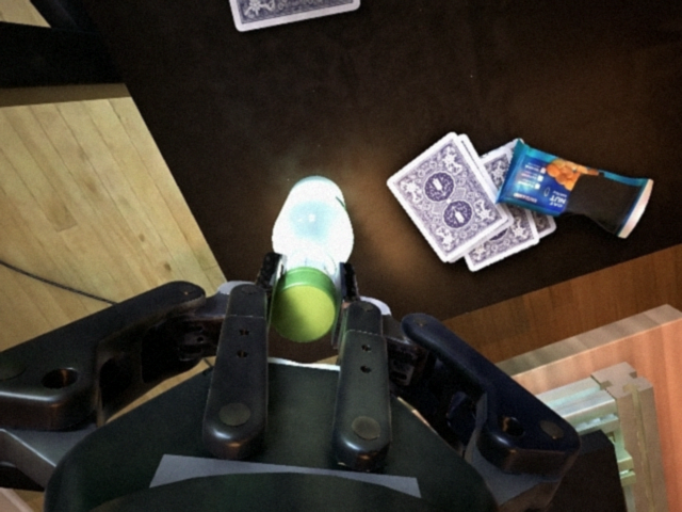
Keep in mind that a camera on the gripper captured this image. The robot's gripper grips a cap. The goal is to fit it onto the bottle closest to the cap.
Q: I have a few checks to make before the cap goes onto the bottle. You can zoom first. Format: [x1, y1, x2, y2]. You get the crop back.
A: [240, 240, 350, 350]
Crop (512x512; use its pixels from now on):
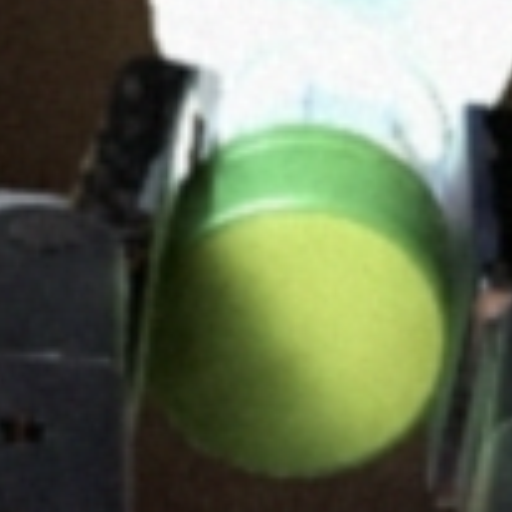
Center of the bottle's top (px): (323, 230)
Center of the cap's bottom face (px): (304, 259)
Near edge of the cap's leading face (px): (315, 122)
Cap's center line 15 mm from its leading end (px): (296, 338)
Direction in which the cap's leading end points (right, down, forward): [-0.05, -0.35, 0.93]
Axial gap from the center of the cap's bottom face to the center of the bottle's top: 2.8 mm
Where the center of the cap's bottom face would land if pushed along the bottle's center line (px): (305, 245)
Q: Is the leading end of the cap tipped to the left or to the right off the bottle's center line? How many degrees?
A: 0°
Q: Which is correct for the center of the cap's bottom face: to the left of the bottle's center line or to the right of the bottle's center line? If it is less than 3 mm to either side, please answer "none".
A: none
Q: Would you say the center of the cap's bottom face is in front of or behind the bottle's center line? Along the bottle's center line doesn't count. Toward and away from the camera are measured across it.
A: Behind
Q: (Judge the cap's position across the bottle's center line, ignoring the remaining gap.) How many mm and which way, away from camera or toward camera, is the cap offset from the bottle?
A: 1.7 mm away from the camera.
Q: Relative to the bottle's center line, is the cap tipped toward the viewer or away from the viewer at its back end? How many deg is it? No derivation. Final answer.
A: Toward, 1°
